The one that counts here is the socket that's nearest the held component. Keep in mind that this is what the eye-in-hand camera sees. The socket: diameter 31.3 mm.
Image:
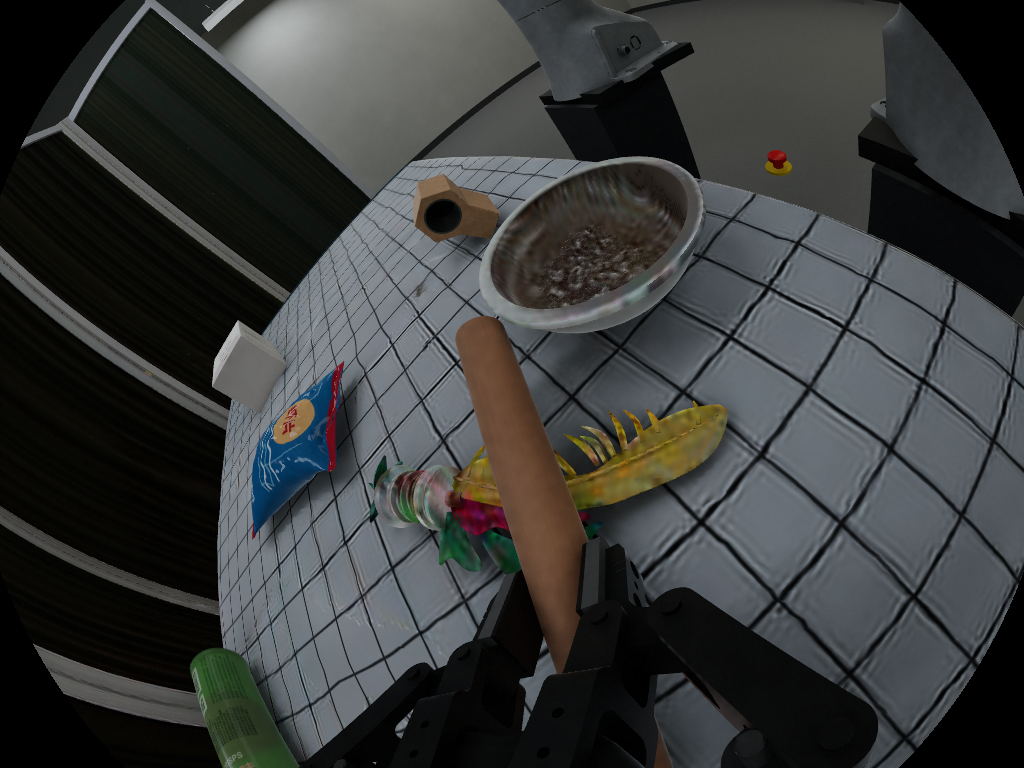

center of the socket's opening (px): (442, 216)
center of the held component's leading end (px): (479, 334)
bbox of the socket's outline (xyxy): [425, 200, 460, 232]
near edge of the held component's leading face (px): (474, 316)
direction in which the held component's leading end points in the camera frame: [-0.28, -0.77, 0.58]
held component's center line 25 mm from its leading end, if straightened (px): (490, 366)
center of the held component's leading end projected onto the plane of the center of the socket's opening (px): (442, 217)
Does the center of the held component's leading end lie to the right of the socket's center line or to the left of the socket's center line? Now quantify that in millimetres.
0.4 mm left
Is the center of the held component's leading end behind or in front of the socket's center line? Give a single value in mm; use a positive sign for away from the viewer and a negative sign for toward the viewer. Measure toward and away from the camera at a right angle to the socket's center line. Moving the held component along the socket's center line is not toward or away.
0.2
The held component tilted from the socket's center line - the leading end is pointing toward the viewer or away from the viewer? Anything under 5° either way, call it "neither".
toward
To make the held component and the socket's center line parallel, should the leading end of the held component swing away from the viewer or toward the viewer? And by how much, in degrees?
7° away
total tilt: 7°
